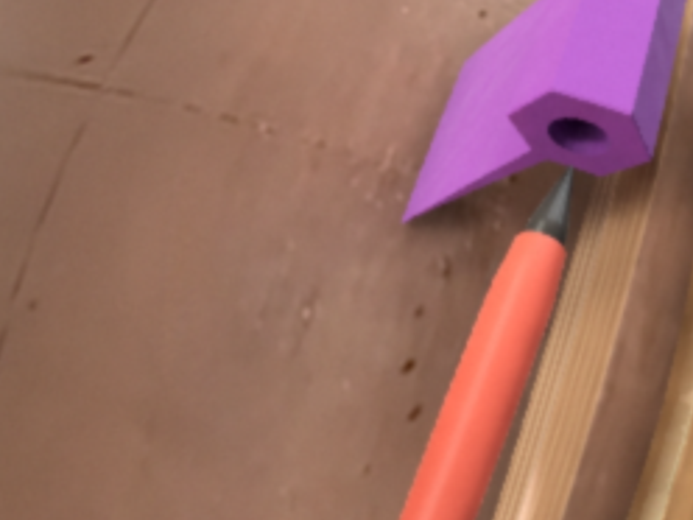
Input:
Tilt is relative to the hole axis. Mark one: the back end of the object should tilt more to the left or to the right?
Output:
right

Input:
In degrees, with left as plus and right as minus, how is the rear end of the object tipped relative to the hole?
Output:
+4°

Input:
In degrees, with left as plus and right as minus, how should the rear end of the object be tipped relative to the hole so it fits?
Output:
-4°

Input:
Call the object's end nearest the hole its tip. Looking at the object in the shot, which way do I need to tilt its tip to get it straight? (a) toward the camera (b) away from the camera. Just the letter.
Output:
a

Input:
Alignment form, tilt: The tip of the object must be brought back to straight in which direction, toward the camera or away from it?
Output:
The tip must be brought back 2° toward the camera.
